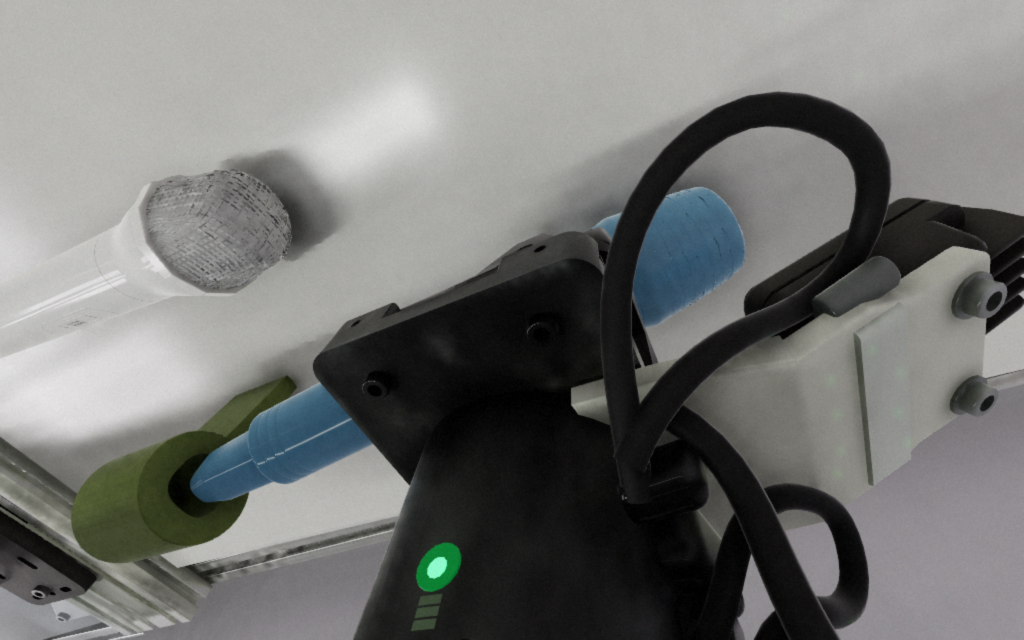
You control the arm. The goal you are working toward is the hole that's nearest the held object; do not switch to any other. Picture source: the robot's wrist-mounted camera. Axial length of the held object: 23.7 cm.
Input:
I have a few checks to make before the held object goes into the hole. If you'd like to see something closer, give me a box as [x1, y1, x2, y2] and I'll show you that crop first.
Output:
[100, 310, 380, 590]
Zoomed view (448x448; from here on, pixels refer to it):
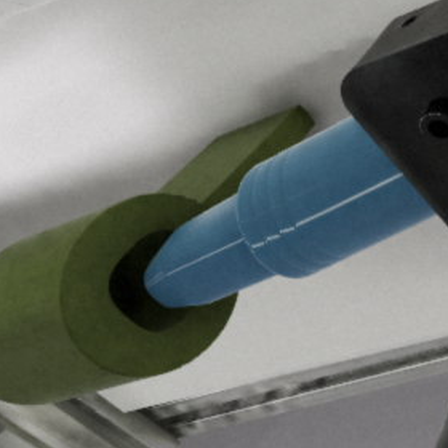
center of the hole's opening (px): (161,279)
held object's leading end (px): (170,276)
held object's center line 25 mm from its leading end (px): (249,237)
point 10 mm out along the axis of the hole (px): (187,271)
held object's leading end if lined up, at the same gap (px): (170,276)
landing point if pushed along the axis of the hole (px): (161,279)
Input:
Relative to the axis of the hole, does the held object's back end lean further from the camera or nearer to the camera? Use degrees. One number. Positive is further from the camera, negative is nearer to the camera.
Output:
+11
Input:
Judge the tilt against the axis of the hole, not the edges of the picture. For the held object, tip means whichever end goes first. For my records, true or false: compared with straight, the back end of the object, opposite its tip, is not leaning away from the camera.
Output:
False
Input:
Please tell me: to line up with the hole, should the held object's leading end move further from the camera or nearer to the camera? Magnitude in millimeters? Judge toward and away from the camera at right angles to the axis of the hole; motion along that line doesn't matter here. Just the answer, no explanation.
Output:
0 mm
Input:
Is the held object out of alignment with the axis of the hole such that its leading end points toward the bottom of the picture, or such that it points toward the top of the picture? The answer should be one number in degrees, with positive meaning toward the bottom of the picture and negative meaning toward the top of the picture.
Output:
+8
